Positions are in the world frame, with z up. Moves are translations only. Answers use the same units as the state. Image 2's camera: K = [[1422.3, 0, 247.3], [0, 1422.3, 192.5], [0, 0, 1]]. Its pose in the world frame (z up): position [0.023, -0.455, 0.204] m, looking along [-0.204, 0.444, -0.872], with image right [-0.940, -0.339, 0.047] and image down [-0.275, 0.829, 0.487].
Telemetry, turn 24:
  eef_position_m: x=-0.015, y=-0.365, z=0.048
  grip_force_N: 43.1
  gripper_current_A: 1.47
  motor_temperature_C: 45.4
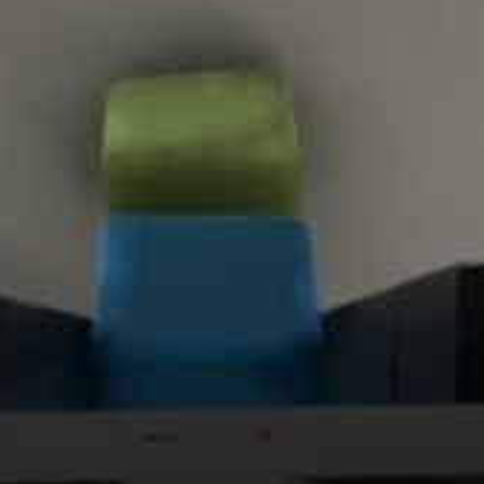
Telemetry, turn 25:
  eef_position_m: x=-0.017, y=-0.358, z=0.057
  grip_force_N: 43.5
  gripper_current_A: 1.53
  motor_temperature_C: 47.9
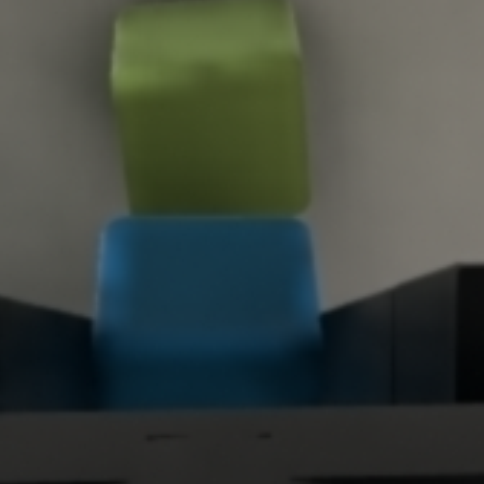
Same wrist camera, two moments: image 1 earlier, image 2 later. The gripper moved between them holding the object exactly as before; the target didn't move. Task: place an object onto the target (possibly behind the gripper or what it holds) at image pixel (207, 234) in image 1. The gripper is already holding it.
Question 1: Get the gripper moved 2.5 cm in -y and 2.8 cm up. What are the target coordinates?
x=-0.017, y=-0.383, z=0.085
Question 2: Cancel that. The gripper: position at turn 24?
x=-0.015, y=-0.365, z=0.048
